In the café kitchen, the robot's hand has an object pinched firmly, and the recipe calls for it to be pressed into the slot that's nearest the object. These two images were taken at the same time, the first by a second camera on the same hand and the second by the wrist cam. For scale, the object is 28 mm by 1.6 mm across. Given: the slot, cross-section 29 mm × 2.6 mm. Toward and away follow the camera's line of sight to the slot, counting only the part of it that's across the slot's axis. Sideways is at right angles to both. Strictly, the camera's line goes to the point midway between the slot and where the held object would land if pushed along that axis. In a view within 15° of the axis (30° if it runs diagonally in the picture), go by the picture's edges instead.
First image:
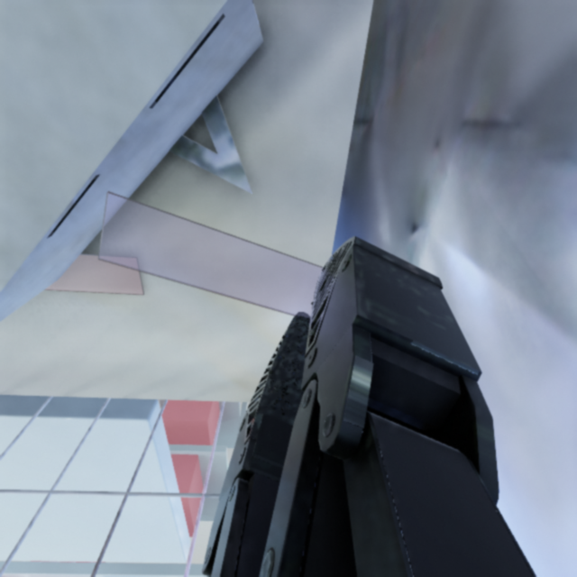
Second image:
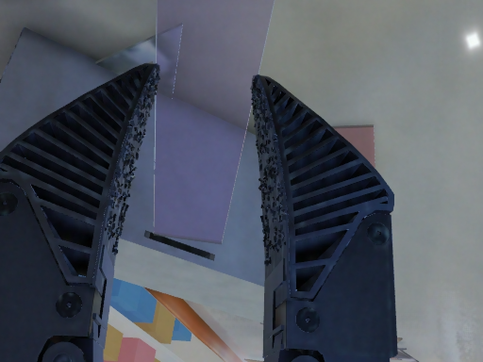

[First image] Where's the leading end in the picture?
(102, 227)
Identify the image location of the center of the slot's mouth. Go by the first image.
(72, 207)
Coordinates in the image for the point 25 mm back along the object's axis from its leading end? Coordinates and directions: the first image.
(172, 249)
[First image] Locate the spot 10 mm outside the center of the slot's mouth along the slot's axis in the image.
(97, 227)
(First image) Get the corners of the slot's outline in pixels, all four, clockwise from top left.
(92, 180), (96, 178), (54, 232), (49, 234)
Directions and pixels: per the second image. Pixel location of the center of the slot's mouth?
(180, 245)
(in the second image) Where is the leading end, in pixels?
(187, 238)
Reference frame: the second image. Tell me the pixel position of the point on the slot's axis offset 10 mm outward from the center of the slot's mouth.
(191, 239)
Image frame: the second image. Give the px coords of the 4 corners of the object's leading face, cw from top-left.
(154, 231), (221, 241), (221, 244), (153, 235)
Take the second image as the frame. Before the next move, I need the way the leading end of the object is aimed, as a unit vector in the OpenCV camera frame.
[-0.13, 0.58, 0.81]
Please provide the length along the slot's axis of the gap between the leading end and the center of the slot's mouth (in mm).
11.4
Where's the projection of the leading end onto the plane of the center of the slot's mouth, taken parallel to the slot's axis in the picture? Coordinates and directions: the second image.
(175, 246)
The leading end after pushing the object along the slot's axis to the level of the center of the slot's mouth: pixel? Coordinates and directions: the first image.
(74, 204)
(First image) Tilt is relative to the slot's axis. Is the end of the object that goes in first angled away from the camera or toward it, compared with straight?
away
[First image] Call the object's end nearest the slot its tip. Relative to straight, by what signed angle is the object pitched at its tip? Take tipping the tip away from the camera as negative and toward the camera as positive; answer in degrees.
-9°
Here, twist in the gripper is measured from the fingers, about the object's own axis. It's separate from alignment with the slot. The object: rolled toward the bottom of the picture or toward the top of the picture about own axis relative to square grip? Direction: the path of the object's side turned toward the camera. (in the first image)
Up
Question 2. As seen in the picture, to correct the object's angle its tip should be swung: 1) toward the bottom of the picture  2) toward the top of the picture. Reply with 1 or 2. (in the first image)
2
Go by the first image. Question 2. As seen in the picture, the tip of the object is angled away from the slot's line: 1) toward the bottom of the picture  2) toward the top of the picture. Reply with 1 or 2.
1
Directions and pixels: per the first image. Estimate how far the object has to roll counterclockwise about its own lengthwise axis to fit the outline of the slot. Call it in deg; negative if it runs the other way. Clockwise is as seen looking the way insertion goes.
0
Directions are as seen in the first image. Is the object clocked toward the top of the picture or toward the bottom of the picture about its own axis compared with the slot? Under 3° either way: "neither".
neither
